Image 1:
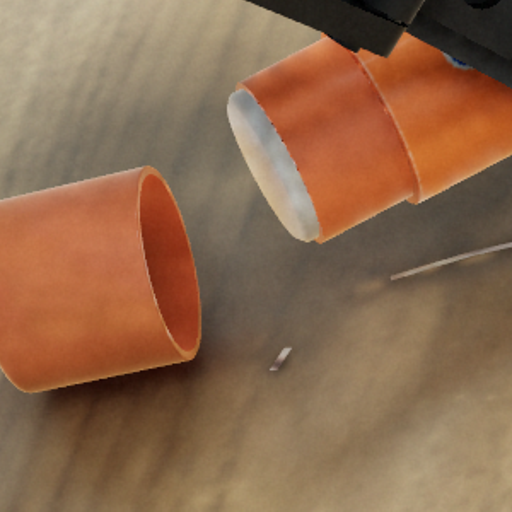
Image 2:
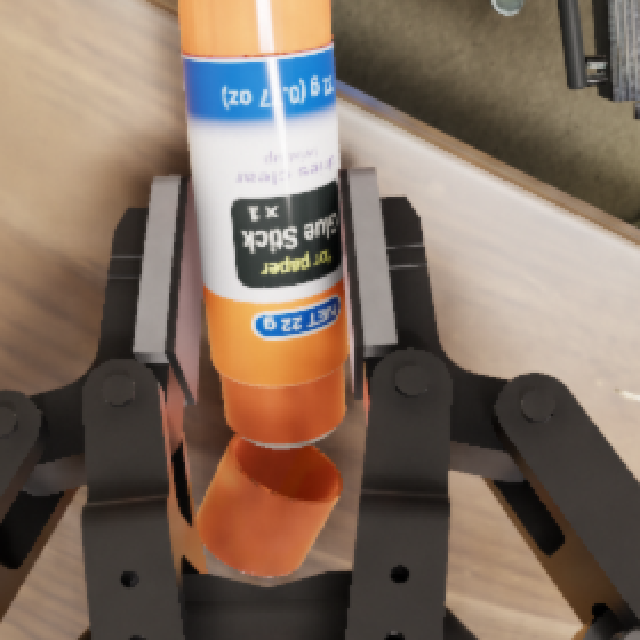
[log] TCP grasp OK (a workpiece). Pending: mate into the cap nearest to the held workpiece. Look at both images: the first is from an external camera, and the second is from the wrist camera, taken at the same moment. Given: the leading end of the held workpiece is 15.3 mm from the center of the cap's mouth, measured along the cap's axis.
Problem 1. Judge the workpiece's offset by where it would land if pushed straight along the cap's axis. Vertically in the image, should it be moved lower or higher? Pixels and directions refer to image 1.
Lower

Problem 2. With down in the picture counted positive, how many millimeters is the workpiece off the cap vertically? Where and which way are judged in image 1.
-9.4 mm

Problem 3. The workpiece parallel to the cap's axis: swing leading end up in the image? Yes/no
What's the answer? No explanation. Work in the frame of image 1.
Yes

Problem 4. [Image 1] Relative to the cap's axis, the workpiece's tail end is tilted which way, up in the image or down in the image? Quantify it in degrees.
Up, 15°

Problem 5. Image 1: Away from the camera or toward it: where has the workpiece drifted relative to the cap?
Away from it

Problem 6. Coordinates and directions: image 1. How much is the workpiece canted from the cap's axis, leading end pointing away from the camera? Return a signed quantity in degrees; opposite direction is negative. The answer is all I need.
-21

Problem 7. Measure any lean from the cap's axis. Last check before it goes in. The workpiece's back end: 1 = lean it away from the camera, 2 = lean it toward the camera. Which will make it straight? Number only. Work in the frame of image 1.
2
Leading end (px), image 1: (263, 171)
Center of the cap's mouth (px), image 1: (169, 262)
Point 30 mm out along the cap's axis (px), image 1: (379, 216)
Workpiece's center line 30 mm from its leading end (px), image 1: (455, 71)
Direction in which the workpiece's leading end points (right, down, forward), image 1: [-0.88, 0.46, -0.08]
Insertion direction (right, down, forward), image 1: [-0.93, 0.21, 0.29]
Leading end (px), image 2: (286, 420)
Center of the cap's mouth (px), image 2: (286, 464)
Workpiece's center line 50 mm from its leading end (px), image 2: (267, 197)
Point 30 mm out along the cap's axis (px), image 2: (339, 357)
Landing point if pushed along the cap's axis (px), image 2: (260, 474)
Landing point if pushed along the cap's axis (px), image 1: (157, 195)

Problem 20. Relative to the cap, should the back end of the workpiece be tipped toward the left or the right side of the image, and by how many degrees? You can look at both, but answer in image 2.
Toward the right side, 24 degrees

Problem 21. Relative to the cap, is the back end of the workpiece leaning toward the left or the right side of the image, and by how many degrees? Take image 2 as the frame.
Toward the left side, 24 degrees
